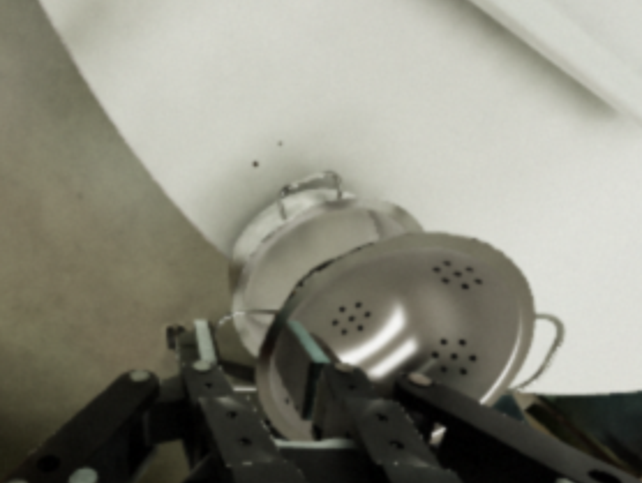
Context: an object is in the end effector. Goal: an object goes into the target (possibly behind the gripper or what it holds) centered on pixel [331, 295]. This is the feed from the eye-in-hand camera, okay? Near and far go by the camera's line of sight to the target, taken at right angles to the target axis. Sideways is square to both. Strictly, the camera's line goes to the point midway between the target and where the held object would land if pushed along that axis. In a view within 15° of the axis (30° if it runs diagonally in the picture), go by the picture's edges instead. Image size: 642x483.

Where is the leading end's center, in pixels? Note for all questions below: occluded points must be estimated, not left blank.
[344, 311]

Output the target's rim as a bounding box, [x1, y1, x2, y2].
[242, 208, 422, 366]

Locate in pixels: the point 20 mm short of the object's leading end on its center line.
[365, 333]

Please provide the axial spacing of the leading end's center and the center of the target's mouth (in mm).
18.4 mm

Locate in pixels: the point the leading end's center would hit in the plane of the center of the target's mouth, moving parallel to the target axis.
[326, 291]

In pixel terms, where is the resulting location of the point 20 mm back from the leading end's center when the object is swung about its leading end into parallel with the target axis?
[367, 336]

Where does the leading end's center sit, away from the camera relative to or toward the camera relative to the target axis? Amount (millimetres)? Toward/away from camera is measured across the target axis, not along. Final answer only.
toward, 4.1 mm

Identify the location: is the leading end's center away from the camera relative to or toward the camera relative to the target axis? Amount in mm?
toward, 4.1 mm

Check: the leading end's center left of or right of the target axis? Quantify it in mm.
left, 0.3 mm

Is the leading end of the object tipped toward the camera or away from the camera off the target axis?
away
